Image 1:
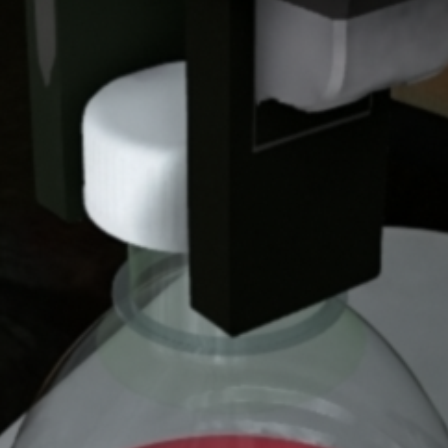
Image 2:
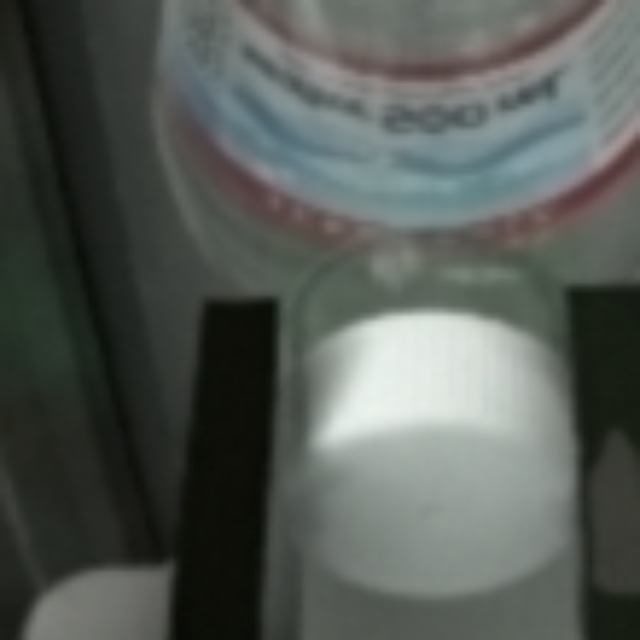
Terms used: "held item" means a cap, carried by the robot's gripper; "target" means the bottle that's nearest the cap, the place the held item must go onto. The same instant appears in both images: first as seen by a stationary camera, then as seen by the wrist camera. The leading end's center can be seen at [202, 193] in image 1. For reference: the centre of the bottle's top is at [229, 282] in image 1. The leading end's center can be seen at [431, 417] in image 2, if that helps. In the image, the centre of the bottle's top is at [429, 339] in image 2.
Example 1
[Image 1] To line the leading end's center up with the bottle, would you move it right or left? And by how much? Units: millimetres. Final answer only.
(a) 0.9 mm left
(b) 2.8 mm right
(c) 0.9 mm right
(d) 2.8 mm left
b

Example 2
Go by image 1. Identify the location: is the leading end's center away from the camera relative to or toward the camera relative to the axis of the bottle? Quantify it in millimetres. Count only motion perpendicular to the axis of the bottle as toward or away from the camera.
toward, 1.8 mm

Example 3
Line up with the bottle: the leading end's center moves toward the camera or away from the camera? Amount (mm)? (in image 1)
away, 1.8 mm

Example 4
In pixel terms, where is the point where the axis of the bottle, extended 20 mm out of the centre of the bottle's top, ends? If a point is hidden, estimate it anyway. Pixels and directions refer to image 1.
[226, 129]

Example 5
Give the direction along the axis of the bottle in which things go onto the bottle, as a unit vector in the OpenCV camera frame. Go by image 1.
[0.08, 0.87, 0.49]

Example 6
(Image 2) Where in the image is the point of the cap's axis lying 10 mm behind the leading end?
[432, 505]

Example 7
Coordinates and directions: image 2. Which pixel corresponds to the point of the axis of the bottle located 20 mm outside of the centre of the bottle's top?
[432, 502]

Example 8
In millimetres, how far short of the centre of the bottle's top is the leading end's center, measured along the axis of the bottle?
12.9 mm

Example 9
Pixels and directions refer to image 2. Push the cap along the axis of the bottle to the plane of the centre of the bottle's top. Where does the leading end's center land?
[429, 315]

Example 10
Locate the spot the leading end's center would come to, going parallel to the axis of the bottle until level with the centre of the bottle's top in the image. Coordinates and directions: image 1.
[205, 290]

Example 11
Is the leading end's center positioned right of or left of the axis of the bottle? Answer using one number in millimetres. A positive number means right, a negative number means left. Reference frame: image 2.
0.1

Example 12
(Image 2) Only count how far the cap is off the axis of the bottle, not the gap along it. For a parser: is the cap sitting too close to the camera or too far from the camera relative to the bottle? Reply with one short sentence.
It is too close to the camera.

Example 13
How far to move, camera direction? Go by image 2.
3.4 mm away from the camera.
